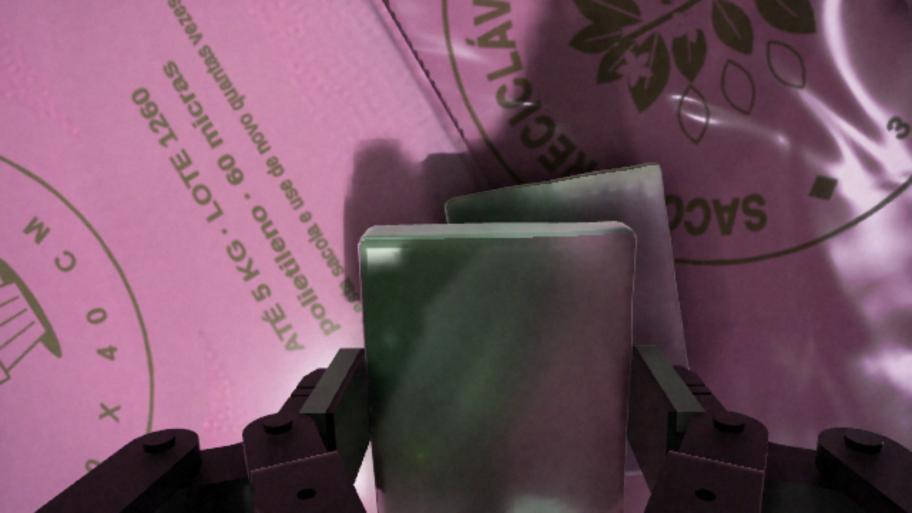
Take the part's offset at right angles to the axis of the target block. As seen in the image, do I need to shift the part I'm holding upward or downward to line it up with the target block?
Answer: upward
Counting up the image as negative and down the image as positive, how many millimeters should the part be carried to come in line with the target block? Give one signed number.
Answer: -6 mm
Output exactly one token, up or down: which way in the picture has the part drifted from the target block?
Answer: down
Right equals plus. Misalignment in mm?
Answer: -20 mm
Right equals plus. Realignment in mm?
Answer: 20 mm
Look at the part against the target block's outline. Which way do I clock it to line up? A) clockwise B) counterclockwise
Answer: B
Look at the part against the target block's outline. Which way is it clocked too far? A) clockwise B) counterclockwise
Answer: A
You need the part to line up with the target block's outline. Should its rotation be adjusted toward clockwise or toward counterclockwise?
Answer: It should be adjusted toward counterclockwise.
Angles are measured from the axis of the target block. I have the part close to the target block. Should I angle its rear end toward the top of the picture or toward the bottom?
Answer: Top
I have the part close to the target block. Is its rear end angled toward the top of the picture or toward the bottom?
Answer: Bottom
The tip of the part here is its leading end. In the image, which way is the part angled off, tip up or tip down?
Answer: Tip up
